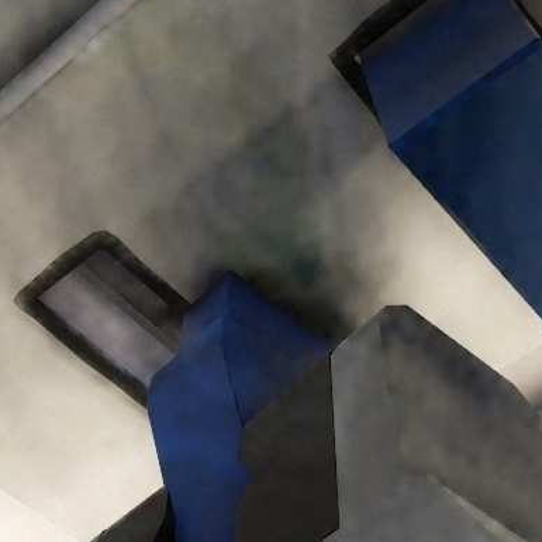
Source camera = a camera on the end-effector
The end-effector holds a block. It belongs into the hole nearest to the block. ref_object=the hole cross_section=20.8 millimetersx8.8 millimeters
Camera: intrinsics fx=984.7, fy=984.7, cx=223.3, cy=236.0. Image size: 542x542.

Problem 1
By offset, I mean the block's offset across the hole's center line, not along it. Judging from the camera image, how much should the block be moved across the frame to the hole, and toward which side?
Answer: 12.5 mm toward the left

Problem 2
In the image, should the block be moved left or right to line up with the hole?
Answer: Left

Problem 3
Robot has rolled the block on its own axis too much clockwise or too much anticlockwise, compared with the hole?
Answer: anticlockwise

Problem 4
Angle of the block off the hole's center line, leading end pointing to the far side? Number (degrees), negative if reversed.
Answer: -1

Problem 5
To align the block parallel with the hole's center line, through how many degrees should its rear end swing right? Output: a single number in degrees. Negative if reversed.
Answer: 5
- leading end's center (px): [283, 344]
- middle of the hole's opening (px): [147, 341]
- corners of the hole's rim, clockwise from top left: [32, 300], [102, 246], [255, 380], [187, 425]
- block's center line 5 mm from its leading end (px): [282, 381]
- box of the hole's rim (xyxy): [32, 246, 255, 425]
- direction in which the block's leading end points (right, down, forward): [0.06, -0.56, 0.82]
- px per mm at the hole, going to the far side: 8.4
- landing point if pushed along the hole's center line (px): [282, 337]
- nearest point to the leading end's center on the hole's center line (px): [147, 348]
